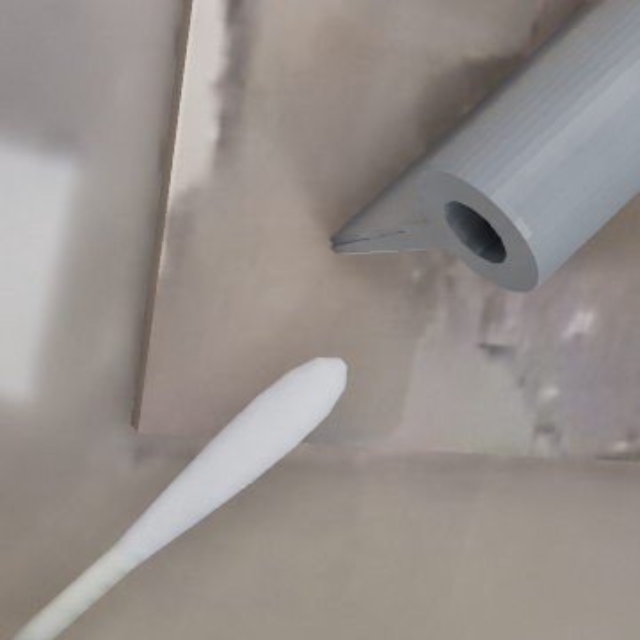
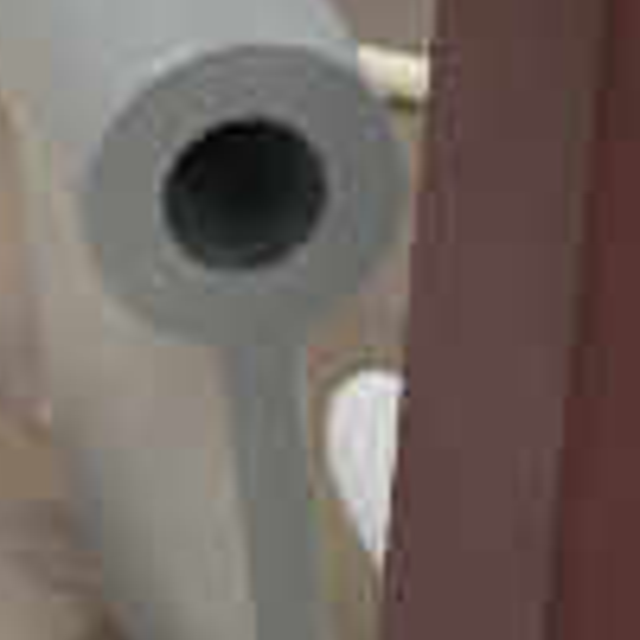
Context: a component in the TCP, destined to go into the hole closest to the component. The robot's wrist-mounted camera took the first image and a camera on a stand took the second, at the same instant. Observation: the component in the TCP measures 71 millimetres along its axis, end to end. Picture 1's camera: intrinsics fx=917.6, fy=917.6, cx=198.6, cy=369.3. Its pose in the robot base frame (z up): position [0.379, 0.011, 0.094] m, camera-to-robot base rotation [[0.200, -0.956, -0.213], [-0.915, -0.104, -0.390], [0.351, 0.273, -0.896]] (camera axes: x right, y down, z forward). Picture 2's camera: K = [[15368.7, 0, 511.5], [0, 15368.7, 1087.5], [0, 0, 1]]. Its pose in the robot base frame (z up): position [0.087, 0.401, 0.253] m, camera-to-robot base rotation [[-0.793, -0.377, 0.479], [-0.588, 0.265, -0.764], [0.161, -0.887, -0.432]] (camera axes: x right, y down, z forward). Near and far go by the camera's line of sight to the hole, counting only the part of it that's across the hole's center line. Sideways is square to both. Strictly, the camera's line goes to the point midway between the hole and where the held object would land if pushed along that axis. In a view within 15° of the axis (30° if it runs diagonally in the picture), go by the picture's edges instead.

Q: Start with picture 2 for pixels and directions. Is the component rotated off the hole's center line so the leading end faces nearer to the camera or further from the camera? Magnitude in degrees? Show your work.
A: If it were straight, the component would be seen about 29° from end-on
It's seen about 31° from end-on
Its back end leans 31 - 29 = 2° further from the camera, so its leading end points nearer to the camera
So: 2° nearer
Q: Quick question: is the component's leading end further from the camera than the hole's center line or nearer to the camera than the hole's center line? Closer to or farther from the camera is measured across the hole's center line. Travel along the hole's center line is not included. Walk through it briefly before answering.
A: Picture 2: leading end at (364, 396), hole at (245, 195)
Picture 1: leading end at (342, 362), hole at (474, 232)
Let g be the gap along the axis, d the offset away from picture 2's camera, and s the offset to the right in picture 2
s ≈ 0.3 mm
In picture 2 it looks 8.4 mm out along the axis: 0.47 g + 0.88 d = 8.4
In picture 1 it looks 13.6 mm out along the axis: 0.92 g + 0.38 d - 0.02 s = 13.6
Solving: g = 13.9 mm, d = 2.1 mm
So: further
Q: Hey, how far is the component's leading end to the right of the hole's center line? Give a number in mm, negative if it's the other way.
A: +0.3
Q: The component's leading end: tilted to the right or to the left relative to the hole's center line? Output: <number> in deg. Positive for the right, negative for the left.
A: +1
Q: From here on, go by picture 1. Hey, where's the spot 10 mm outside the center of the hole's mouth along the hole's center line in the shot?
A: (380, 320)
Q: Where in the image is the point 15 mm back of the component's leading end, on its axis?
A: (197, 491)
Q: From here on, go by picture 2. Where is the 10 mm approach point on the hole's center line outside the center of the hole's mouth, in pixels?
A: (307, 308)
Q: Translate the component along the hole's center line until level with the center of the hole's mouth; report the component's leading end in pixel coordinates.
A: (277, 237)
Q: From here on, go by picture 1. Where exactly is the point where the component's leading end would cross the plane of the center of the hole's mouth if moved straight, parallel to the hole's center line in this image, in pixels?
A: (469, 243)
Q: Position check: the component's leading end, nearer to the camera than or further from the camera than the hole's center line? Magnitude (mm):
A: 2.2 mm further
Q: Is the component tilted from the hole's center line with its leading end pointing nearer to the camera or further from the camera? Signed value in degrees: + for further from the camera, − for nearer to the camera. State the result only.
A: -2
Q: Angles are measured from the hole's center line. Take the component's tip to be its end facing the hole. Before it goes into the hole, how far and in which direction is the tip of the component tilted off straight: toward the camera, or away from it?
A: 2° toward the camera
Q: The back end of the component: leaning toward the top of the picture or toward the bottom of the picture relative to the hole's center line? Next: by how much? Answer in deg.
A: 1° up
